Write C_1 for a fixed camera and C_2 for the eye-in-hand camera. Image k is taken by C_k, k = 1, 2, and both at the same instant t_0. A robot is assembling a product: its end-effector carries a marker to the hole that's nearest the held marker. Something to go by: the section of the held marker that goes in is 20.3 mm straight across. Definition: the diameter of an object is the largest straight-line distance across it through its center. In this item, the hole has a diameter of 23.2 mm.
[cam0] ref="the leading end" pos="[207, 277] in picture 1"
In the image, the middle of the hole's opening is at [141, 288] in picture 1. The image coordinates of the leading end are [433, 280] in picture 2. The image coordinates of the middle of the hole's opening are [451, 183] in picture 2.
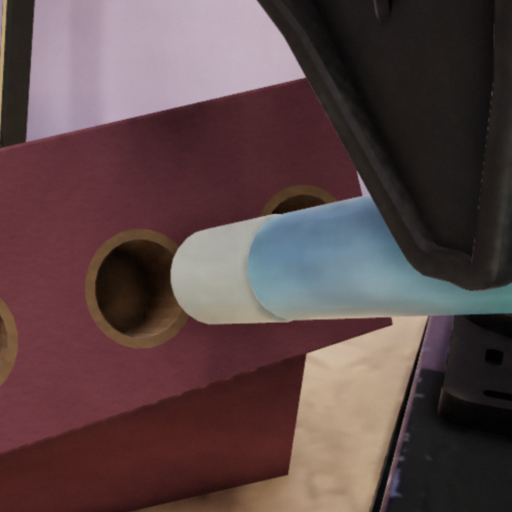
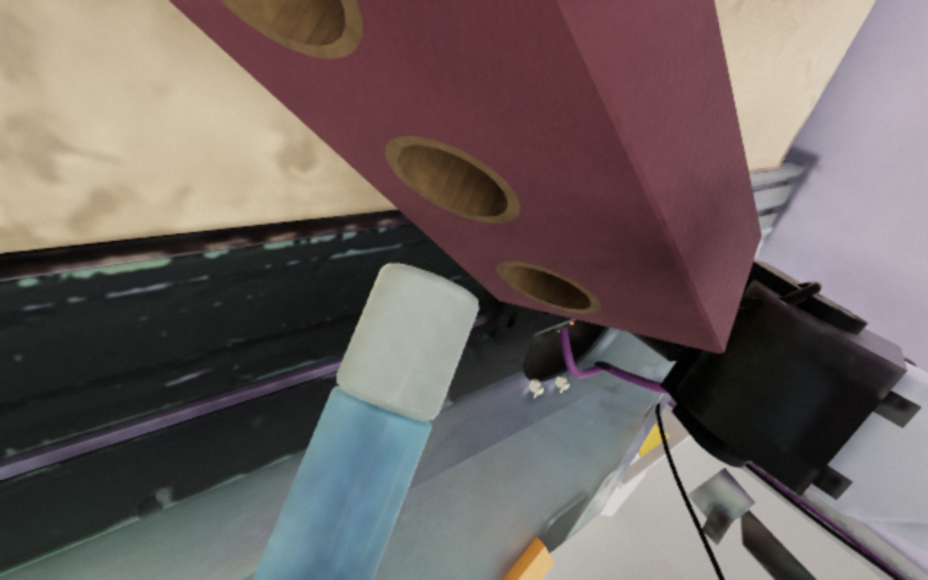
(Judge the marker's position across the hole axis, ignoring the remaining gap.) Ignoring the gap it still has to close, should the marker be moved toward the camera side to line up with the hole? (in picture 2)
Yes

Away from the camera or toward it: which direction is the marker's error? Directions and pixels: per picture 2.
Away from the camera.

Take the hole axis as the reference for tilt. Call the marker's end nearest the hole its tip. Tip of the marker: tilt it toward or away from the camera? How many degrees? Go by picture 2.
Away, 4°

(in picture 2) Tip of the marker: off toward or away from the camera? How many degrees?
Toward, 4°

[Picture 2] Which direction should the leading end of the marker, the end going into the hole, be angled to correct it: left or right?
right

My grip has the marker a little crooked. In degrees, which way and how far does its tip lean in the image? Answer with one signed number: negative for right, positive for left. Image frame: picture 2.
4°
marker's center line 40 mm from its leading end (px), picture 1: [352, 259]
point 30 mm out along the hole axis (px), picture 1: [207, 282]
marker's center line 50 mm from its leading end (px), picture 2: [331, 534]
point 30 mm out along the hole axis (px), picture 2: [382, 323]
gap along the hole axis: 17.7 mm
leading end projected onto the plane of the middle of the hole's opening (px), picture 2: [469, 204]
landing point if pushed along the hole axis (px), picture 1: [168, 281]

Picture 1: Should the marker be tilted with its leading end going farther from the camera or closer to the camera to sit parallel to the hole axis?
farther

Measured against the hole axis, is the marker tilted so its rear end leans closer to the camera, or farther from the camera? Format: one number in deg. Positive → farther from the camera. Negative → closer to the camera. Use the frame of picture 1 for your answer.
+6
